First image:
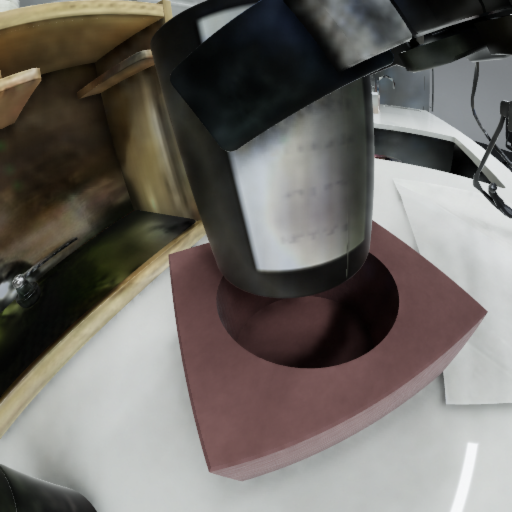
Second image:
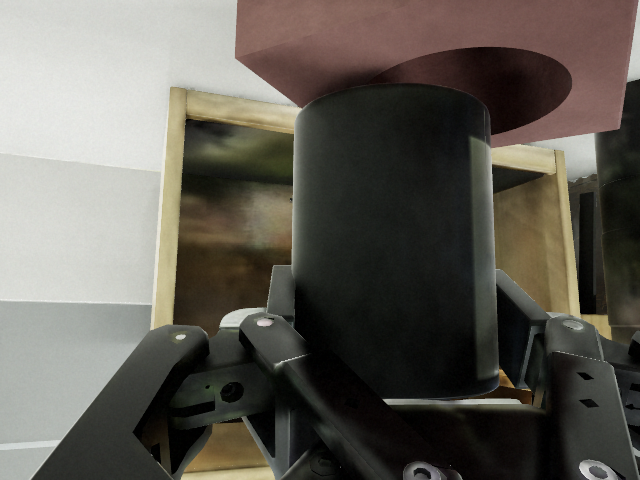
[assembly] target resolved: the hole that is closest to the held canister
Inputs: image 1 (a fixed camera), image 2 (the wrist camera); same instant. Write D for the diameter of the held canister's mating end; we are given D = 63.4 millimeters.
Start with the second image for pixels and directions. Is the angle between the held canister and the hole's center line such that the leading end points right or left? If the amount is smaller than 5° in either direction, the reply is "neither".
neither

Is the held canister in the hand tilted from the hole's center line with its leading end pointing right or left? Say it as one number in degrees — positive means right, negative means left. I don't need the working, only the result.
1

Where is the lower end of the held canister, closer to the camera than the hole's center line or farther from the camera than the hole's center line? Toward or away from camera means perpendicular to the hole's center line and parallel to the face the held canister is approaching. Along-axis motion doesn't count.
Farther

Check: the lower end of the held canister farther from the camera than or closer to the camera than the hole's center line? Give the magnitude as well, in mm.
2.0 mm farther

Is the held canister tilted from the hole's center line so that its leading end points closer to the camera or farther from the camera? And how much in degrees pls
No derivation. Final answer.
4° closer
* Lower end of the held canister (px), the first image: (292,245)
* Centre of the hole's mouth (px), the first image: (308,285)
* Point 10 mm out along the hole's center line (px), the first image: (309,262)
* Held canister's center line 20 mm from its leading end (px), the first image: (286,201)
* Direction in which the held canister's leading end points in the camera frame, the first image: [0.18, 0.80, 0.58]
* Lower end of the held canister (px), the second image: (389,118)
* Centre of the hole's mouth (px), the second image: (457,103)
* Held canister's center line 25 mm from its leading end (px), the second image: (389,193)
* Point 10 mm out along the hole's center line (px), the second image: (458,133)
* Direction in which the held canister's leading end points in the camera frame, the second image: [0.01, -1.00, 0.09]
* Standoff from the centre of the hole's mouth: 2.5 mm
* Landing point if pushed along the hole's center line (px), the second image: (389,111)
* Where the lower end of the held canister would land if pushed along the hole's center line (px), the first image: (292,250)
